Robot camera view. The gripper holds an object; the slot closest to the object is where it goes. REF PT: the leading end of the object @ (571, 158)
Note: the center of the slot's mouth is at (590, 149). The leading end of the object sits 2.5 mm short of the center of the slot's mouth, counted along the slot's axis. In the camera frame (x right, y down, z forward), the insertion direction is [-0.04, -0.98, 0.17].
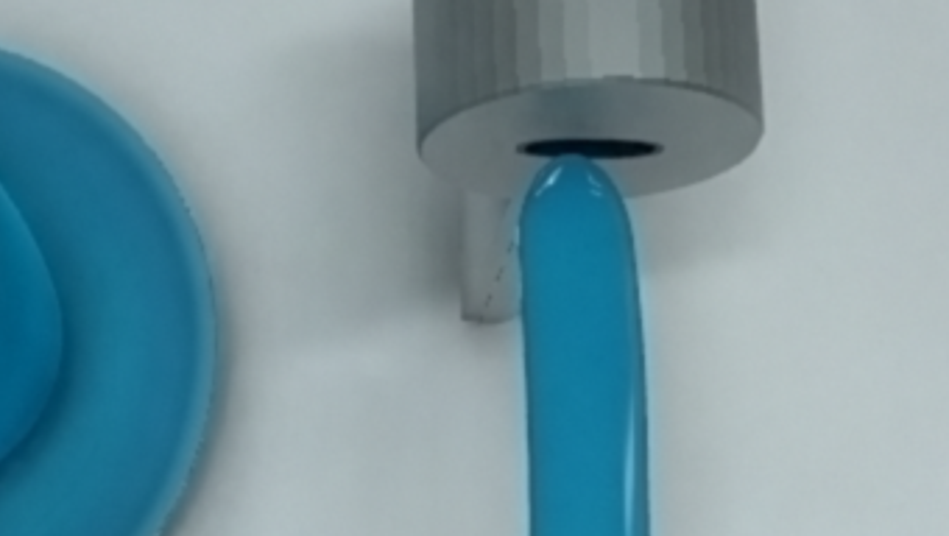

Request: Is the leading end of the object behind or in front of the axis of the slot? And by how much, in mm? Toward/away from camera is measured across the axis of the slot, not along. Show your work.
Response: Leading end at (571, 158), slot at (590, 149)
Gap along the axis ≈ 2.5 mm
Pushed straight in, it lands at (570, 134)
Its miss has a component of 16.0 px toward the viewer
Scale that way ≈ 3.36 px/mm
Offset = 16.0 / 3.36 = 4.8 mm
So: in front, 4.8 mm
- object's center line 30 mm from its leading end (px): (584, 447)
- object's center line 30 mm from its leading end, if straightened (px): (585, 449)
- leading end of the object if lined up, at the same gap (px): (591, 172)
